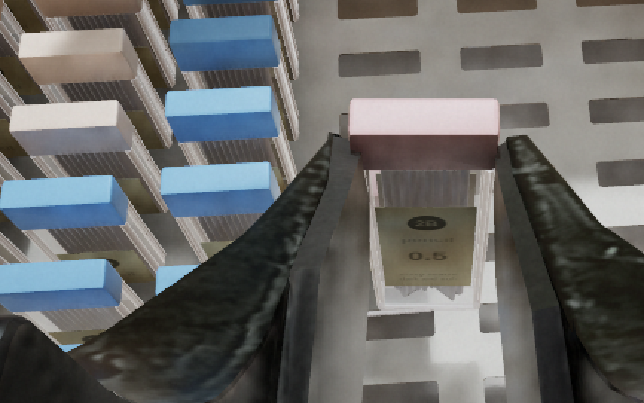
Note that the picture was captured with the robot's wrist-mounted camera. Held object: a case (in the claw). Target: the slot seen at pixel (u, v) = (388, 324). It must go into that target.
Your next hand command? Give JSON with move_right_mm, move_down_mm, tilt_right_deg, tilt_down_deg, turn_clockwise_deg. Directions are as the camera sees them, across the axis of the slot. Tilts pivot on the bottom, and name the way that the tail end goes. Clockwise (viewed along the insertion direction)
{"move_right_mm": -8.1, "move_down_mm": 0.2, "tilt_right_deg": -1, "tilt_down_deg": 1, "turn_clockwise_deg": -3}
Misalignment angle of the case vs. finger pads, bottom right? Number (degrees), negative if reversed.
0
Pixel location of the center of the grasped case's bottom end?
(429, 296)
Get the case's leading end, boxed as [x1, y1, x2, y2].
[377, 281, 480, 311]
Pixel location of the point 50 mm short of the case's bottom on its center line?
(426, 189)
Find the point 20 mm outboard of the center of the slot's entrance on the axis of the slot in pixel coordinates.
(382, 295)
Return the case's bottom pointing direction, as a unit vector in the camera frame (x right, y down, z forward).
[-0.01, 0.47, 0.88]
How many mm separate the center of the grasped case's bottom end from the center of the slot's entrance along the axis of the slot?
Hard to tell from nearly end-on: about 3 to 27 mm. A look from the side would help.
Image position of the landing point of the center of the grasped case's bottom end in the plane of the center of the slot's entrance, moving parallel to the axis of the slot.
(430, 323)
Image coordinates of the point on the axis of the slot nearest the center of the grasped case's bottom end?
(383, 297)
